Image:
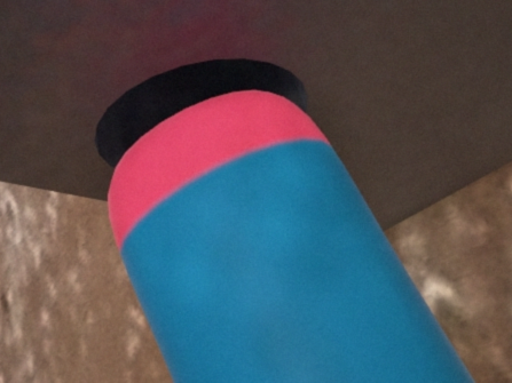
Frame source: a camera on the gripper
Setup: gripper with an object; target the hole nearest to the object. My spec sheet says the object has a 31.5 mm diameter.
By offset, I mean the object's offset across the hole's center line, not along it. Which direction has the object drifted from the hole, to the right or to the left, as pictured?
It has drifted to the left.
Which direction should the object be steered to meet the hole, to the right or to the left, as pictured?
It should be steered to the right.
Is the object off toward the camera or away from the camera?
toward the camera
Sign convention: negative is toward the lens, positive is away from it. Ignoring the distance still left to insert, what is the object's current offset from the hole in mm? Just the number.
-3
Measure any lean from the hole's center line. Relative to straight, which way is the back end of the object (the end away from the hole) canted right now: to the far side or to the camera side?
Far side
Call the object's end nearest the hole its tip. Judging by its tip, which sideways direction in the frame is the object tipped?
Left
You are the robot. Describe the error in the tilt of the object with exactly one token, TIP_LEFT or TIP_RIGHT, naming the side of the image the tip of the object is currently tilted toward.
TIP_LEFT
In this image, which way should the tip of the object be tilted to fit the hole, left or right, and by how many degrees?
Right, 12 degrees
